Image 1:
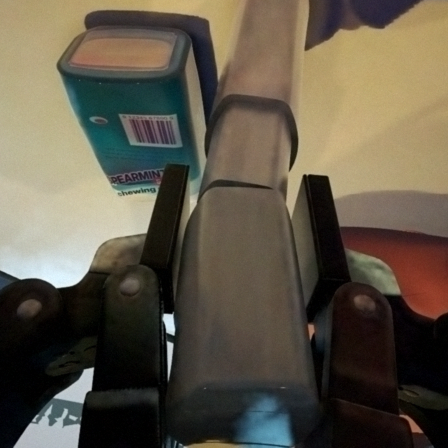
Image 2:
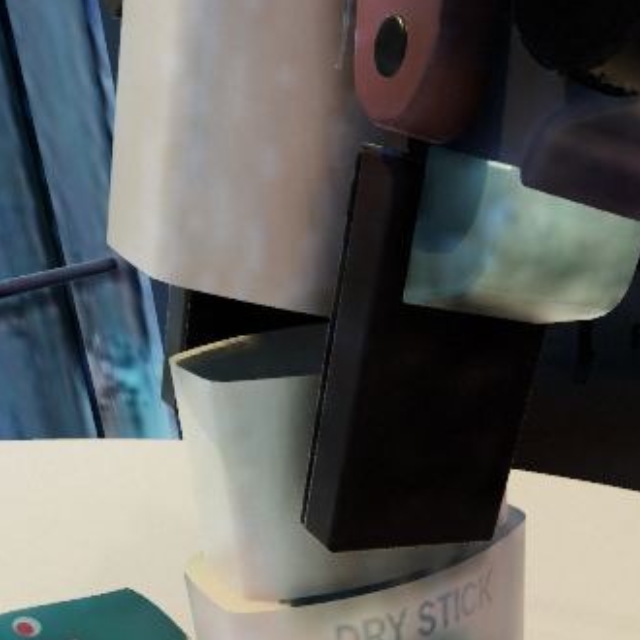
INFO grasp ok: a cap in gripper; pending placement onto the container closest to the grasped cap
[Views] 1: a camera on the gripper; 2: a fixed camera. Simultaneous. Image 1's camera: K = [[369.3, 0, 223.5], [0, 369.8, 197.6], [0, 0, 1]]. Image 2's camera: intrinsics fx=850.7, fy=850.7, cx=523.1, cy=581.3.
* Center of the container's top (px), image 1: [238, 224]
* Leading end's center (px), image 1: [236, 247]
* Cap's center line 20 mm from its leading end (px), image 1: [238, 316]
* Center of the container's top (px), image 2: [349, 342]
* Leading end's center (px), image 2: [331, 290]
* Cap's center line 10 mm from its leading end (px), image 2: [347, 199]
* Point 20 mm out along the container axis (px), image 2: [332, 157]
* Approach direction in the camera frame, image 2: [-0.01, 0.88, 0.47]
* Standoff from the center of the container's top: 0.0063 m
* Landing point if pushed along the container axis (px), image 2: [337, 345]
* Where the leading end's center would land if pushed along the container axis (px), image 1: [239, 227]

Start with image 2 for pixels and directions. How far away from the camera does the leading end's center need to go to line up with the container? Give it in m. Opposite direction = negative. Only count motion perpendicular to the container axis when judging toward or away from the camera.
0.0013

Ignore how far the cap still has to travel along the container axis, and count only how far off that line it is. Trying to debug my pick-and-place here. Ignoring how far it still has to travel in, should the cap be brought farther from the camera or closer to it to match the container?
Farther

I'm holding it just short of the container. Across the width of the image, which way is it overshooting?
To the left.

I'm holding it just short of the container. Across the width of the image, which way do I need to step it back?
To the right.

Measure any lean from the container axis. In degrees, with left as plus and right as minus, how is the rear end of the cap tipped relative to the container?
-16°
